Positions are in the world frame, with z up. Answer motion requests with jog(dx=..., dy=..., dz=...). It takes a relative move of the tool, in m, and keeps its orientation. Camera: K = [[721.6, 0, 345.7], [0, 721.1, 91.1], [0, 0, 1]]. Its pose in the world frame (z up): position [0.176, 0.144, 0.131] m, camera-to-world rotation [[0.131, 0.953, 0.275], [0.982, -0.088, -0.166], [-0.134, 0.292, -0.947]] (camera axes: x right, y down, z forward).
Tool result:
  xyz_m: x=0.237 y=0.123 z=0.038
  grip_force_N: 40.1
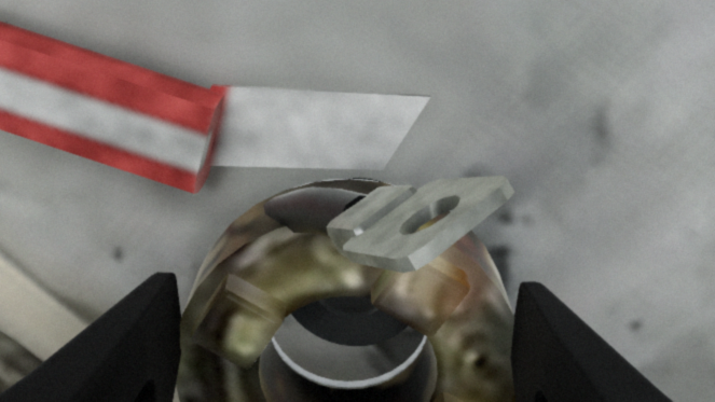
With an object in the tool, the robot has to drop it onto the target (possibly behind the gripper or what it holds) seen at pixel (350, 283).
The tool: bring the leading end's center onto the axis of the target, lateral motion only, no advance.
jog(dx=-0.004, dy=0.000, dz=0.000)
